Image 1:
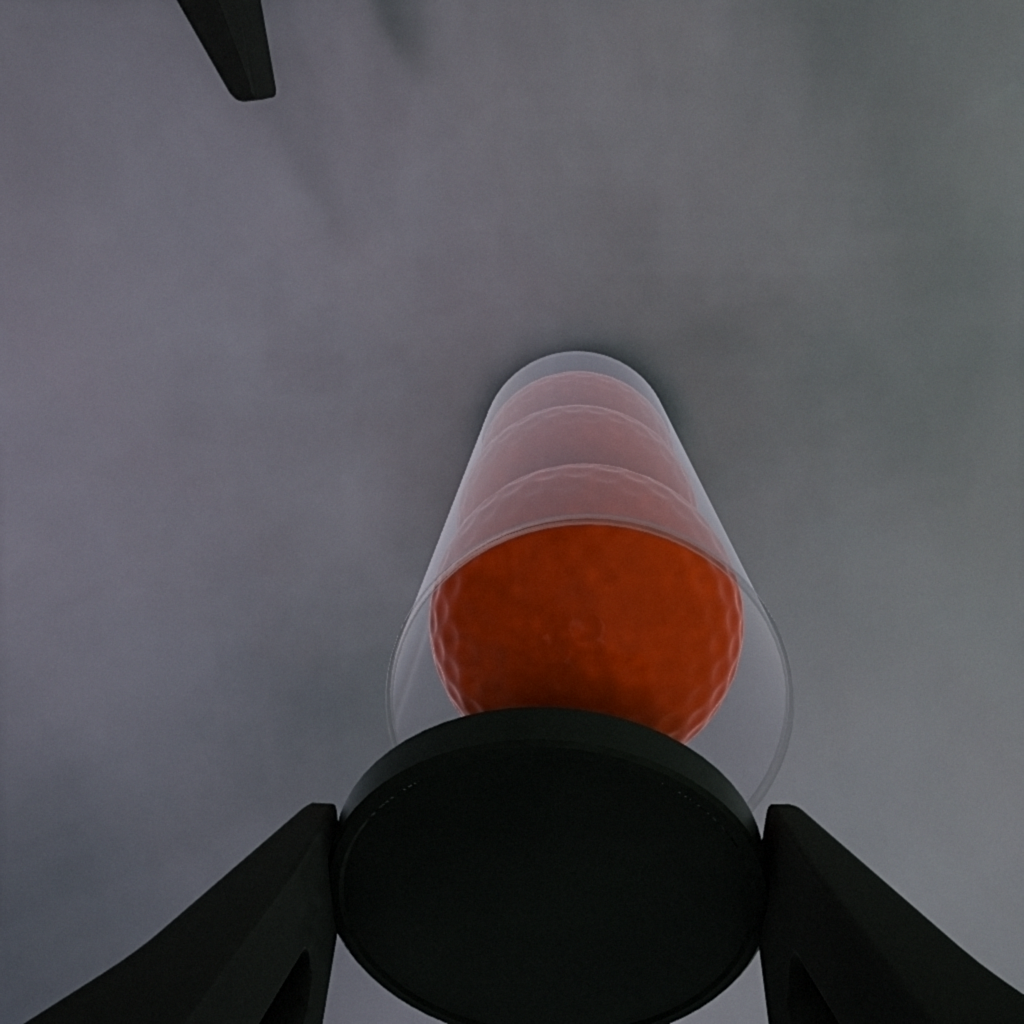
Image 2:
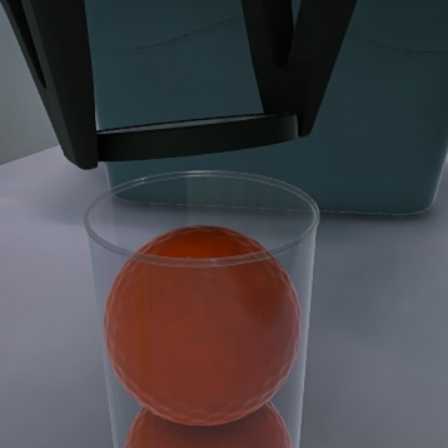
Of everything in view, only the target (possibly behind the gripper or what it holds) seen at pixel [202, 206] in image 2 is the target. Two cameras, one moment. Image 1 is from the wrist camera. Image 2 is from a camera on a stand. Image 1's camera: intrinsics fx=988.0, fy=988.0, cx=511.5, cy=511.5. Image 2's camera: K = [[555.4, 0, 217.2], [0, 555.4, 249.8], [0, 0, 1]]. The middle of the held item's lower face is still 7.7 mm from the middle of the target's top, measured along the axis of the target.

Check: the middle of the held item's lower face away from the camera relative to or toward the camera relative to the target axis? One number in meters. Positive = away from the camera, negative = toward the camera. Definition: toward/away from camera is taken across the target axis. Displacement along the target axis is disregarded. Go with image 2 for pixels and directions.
0.0160

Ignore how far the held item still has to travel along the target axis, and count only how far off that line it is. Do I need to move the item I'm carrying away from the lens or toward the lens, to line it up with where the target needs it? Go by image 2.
I need to move it toward the lens.

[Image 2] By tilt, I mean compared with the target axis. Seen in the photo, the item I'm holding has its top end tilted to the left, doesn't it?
Yes

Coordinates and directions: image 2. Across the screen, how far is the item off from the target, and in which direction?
2.4 mm to the left

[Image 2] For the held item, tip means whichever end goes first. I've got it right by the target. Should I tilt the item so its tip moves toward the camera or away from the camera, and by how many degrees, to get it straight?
Tip away from the camera, 12°
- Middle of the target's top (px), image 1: (587, 712)
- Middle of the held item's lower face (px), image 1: (546, 872)
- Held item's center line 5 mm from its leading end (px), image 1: (545, 910)
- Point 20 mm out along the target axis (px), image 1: (592, 815)
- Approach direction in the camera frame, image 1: [0.05, -0.29, 0.96]
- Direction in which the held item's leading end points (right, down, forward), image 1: [0.06, -0.49, 0.87]
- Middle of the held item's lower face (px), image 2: (189, 146)
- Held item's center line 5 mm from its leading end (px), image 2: (186, 123)
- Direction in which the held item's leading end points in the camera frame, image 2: [0.10, 0.96, 0.26]
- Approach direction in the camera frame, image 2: [0.01, 0.90, 0.45]
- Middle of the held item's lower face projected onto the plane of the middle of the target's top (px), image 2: (190, 180)
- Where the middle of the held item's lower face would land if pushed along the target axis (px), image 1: (547, 830)
